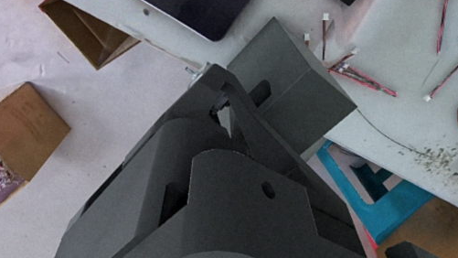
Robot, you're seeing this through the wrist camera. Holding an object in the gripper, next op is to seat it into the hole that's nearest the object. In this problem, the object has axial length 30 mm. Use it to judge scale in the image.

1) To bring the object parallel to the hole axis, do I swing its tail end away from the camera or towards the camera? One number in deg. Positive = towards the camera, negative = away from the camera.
5
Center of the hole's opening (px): [255, 97]
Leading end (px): [231, 101]
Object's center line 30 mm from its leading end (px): [186, 68]
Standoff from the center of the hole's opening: 10.2 mm
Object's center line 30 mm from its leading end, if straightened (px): [187, 68]
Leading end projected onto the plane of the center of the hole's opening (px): [245, 111]
